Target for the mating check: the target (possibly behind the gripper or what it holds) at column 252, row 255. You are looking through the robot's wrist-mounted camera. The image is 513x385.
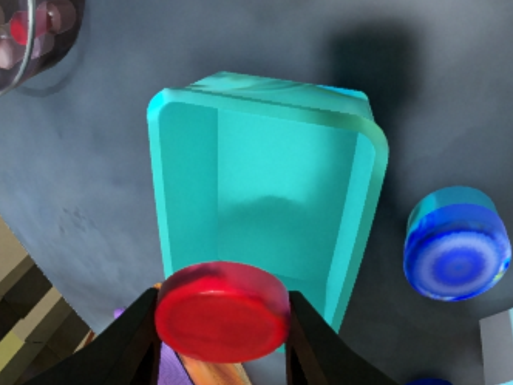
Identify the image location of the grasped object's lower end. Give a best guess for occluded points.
x=223, y=303
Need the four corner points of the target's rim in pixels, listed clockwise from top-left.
x=156, y=97, x=379, y=134, x=320, y=356, x=178, y=318
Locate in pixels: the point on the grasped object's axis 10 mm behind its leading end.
x=222, y=333
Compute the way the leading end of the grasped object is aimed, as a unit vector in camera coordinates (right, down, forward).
[0.00, -0.44, 0.90]
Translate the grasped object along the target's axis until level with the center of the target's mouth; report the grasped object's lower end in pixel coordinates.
x=252, y=241
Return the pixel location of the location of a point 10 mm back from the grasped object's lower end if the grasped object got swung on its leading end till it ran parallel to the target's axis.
x=209, y=331
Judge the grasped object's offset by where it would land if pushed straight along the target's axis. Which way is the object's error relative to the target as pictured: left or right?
Left
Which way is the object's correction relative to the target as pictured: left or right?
Right
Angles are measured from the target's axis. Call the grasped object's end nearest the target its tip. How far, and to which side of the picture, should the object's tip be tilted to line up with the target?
18° to the right
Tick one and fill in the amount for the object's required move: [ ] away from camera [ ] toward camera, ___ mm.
Away from camera, 6.0 mm
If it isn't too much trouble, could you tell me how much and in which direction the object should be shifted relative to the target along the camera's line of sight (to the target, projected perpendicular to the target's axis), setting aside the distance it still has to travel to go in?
6.0 mm away from the camera
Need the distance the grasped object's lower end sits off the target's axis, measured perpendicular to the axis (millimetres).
6.3
